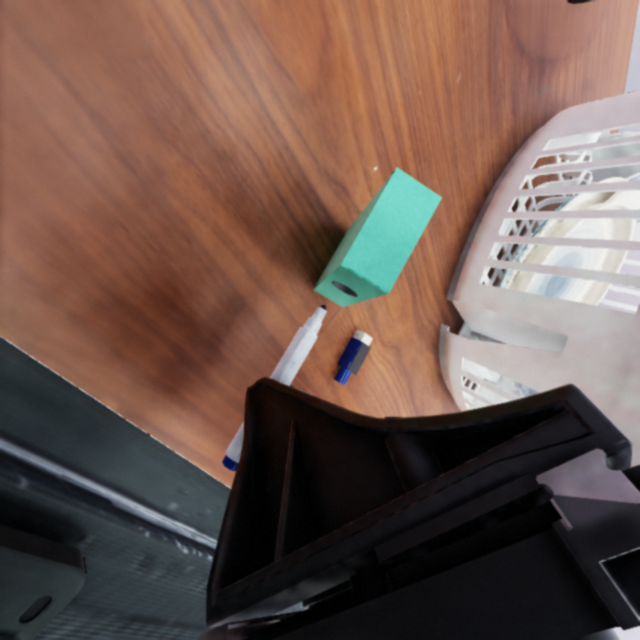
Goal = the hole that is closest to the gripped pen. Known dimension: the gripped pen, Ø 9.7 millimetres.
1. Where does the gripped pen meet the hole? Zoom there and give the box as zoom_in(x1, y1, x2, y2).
zoom_in(270, 250, 390, 370)
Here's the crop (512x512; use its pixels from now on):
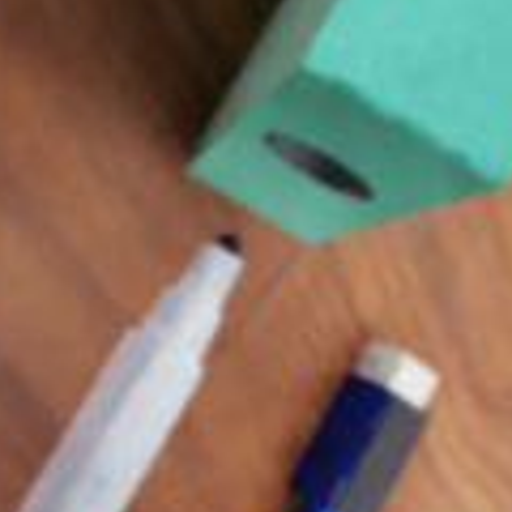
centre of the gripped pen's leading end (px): [233, 235]
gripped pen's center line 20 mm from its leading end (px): [144, 387]
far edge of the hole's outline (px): [312, 177]
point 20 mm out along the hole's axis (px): [230, 323]
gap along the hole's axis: 11 mm
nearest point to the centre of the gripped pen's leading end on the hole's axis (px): [271, 250]
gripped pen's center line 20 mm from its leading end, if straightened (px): [145, 388]
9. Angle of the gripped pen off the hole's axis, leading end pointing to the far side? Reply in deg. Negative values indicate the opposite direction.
+4
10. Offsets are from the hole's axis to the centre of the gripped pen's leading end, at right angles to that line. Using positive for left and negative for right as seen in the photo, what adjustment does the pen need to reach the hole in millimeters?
-5 mm
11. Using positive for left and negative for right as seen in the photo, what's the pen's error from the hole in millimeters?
+5 mm
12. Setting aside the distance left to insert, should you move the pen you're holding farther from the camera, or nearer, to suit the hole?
Nearer
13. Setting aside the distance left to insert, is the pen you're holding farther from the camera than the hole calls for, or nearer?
Farther
